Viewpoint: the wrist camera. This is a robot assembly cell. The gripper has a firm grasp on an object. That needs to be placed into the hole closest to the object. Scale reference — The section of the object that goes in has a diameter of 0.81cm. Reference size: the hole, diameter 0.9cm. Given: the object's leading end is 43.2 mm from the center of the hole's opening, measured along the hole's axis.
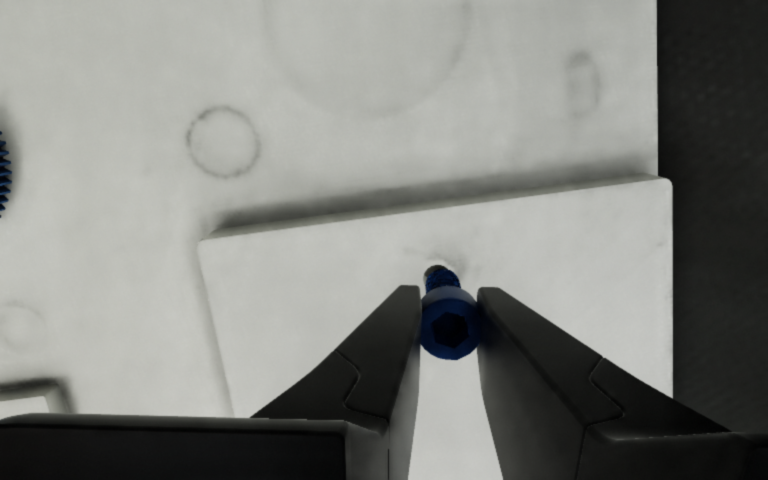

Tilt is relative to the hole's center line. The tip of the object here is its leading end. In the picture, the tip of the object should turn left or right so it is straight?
left
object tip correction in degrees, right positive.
-3
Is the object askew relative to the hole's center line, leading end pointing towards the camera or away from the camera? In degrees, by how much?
2 degrees away
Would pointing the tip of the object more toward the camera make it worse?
No
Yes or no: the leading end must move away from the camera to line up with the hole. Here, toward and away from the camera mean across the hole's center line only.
yes
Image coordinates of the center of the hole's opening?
[437, 278]
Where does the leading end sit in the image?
[442, 284]
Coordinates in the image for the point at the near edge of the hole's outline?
[433, 265]
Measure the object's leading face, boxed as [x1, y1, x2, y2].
[425, 268, 459, 300]
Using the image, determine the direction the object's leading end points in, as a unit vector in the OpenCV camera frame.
[0.05, -0.23, 0.97]
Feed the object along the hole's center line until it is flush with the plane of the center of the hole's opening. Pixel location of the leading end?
[426, 239]
